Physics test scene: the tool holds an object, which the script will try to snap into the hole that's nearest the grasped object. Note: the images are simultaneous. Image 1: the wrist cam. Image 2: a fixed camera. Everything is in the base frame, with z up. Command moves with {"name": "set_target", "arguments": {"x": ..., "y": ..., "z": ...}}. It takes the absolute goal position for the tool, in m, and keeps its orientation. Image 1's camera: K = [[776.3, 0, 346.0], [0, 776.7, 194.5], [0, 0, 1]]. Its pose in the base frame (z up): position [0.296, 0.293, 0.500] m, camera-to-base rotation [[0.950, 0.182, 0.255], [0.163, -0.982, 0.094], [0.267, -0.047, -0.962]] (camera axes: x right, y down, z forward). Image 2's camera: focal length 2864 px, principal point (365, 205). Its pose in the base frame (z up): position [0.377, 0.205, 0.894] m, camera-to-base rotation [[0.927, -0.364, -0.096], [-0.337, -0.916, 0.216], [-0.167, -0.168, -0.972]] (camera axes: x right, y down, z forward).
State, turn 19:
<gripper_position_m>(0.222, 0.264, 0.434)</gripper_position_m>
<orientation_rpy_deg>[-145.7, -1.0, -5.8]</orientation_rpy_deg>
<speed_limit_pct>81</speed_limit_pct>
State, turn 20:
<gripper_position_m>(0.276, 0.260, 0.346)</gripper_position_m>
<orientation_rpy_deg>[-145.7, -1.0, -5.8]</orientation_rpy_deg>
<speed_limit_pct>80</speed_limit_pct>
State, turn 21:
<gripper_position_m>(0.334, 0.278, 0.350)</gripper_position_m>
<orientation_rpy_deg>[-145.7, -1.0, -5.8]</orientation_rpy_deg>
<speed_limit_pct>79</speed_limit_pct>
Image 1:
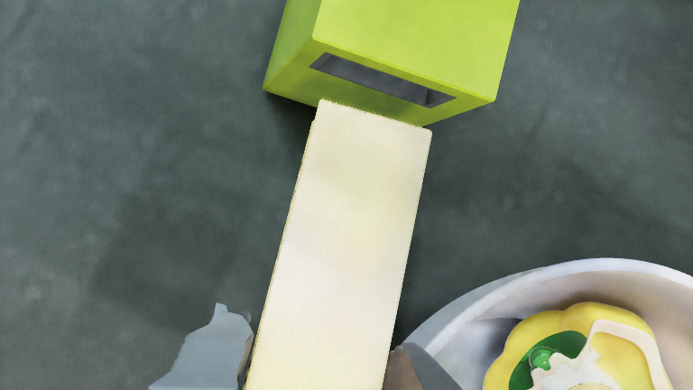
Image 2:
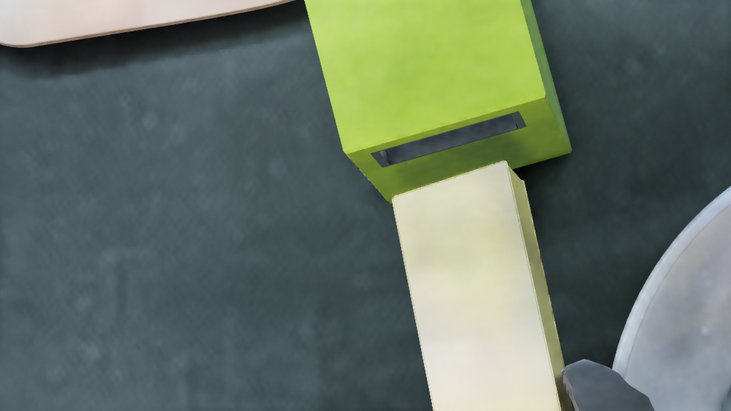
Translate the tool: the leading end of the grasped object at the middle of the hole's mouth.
{"name": "set_target", "arguments": {"x": 0.336, "y": 0.289, "z": 0.347}}

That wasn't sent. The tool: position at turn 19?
(0.222, 0.264, 0.434)
